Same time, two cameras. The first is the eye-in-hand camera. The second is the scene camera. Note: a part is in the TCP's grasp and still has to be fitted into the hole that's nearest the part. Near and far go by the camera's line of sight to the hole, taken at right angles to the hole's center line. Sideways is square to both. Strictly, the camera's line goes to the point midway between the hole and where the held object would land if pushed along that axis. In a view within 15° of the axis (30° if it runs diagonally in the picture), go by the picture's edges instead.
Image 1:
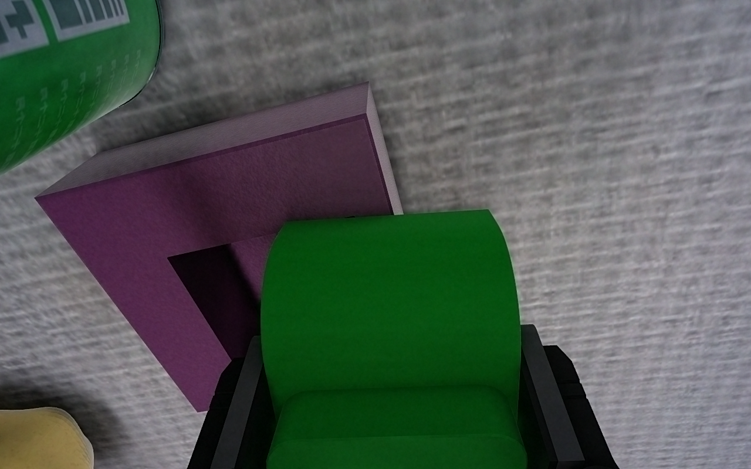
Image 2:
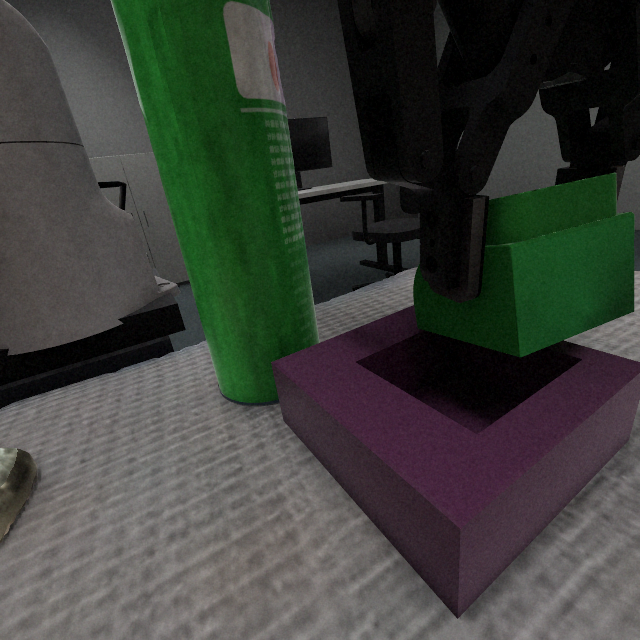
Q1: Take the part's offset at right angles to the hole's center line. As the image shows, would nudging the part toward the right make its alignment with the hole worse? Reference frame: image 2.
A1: Yes
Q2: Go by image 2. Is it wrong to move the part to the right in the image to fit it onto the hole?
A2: Yes
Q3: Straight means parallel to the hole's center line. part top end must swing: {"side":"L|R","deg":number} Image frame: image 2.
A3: {"side":"R","deg":7.8}
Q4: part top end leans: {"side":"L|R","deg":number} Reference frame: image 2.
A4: {"side":"L","deg":7.8}
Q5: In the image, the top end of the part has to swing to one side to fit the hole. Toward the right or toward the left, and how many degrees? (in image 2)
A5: Toward the right, 7.8°
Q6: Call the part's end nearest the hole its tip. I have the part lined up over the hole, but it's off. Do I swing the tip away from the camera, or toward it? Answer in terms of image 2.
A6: Away from the camera.
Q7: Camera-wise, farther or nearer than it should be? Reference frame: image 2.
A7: Farther
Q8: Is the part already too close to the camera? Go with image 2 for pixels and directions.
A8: No
